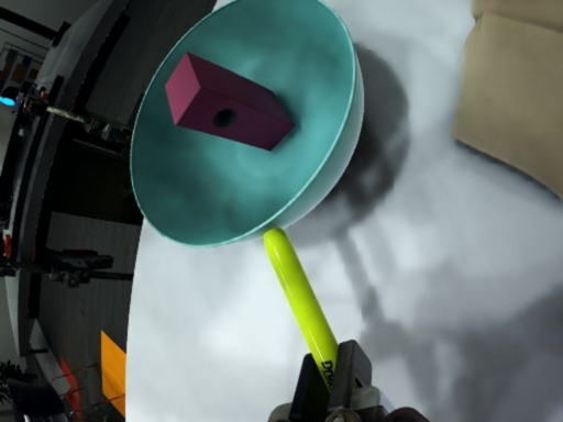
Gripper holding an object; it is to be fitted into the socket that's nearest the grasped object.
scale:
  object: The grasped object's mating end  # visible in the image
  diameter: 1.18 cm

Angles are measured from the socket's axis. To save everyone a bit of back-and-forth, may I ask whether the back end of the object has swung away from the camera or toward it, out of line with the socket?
Away

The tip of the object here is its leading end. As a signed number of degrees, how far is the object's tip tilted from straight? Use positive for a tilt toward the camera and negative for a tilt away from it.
+8°

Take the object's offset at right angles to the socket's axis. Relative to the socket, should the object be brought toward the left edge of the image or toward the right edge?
It should be brought toward the right edge.

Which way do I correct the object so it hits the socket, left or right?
right
